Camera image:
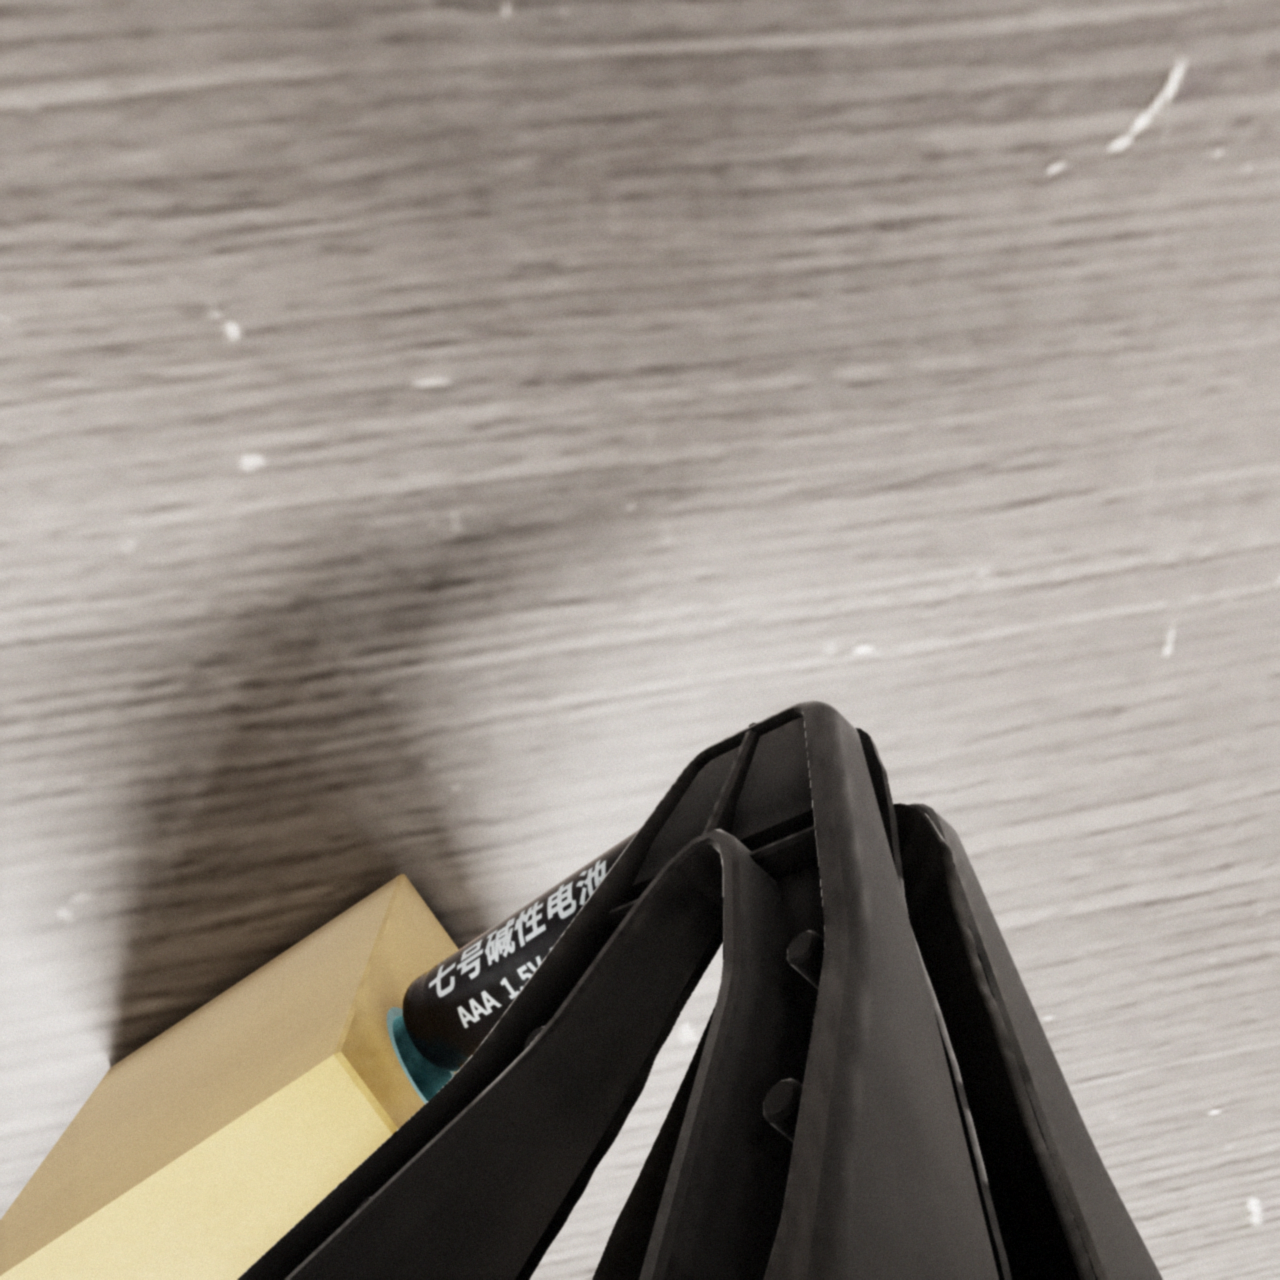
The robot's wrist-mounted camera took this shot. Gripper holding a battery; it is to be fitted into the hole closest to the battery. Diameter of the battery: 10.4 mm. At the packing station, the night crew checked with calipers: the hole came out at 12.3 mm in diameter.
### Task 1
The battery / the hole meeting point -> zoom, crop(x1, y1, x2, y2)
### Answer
crop(320, 890, 620, 1190)
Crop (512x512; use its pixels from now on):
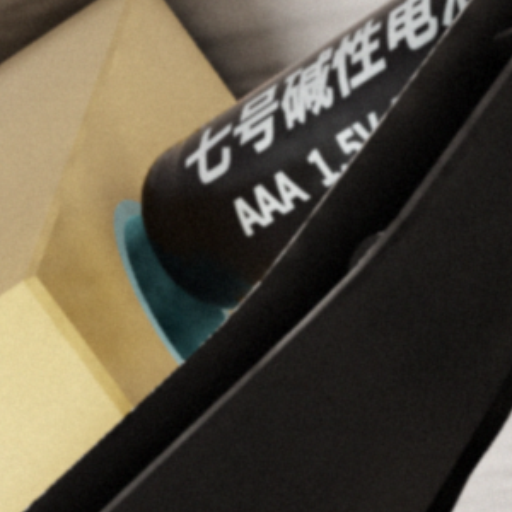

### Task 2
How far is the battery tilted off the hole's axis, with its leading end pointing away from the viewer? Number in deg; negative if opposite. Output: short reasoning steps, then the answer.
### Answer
If it were straight, the battery would be seen about 74° from end-on
It's seen about 48° from end-on
Its back end leans 74 - 48 = 26° toward the viewer, so its leading end points away from the viewer
=> +26

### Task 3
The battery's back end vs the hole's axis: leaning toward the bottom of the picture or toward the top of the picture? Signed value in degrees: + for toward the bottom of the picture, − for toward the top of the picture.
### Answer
+1
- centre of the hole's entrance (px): (185, 305)
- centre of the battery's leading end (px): (202, 231)
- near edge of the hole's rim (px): (158, 324)
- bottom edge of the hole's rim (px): (240, 396)
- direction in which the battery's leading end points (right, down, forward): [-0.71, 0.53, 0.46]
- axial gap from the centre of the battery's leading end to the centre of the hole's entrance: 3.1 mm
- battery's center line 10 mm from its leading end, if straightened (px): (341, 138)
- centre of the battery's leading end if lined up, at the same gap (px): (228, 276)
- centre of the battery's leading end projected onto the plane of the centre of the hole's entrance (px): (158, 260)
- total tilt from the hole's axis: 26 degrees
